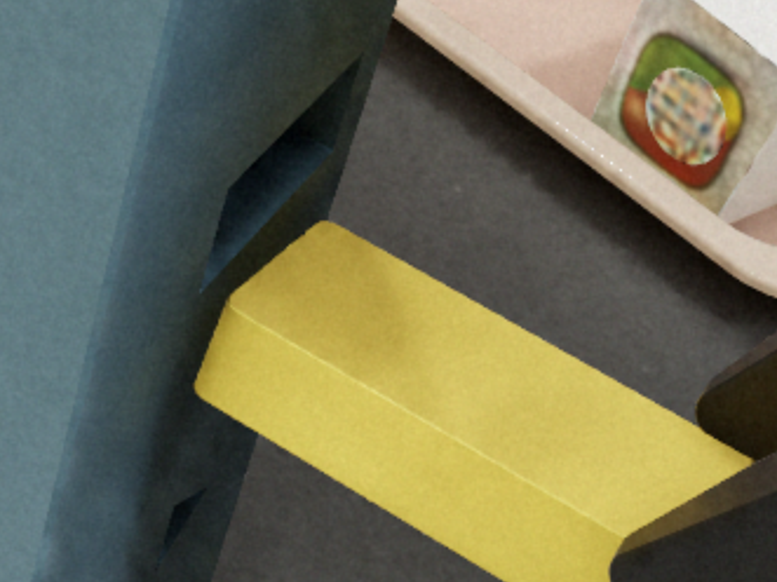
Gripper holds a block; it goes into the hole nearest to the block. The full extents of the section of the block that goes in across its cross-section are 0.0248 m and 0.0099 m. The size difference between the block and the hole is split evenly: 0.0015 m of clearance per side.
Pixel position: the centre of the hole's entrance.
(284, 168)
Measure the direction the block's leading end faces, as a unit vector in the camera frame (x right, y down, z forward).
[-0.83, -0.45, 0.32]
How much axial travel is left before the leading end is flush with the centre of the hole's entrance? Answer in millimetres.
2 mm
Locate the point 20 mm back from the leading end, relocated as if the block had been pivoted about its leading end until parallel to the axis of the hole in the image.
(442, 400)
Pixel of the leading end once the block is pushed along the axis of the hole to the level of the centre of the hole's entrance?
(235, 286)
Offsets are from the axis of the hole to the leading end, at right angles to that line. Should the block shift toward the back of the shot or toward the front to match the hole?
Toward the front
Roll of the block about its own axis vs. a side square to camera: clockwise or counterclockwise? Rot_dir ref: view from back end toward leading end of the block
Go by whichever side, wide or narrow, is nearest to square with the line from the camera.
Counterclockwise
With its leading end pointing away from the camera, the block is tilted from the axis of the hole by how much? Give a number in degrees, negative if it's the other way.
0
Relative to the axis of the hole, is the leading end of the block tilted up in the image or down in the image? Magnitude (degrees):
1° up
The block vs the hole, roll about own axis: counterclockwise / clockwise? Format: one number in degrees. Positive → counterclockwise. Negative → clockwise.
-14
